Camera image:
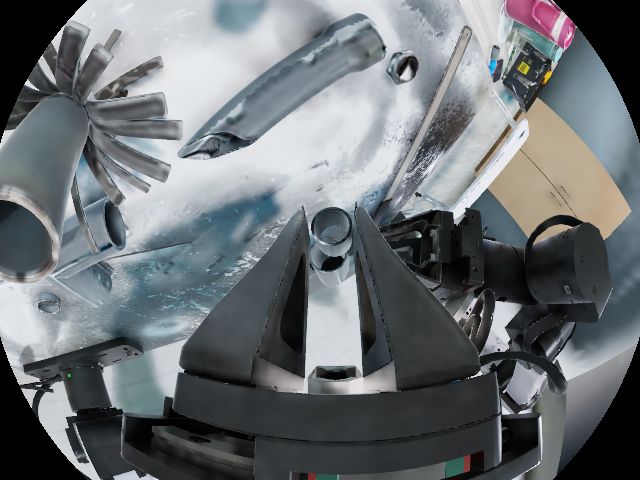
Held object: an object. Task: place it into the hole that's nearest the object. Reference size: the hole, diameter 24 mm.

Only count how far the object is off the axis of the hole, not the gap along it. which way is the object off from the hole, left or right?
right

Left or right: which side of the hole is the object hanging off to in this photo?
right

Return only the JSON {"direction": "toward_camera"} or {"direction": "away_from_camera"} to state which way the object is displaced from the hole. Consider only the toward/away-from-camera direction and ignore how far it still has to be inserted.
{"direction": "toward_camera"}

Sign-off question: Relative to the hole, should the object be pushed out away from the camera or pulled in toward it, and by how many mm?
Out away from the camera, 7 mm

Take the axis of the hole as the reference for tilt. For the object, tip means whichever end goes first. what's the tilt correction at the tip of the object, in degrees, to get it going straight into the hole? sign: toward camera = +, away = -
+7°
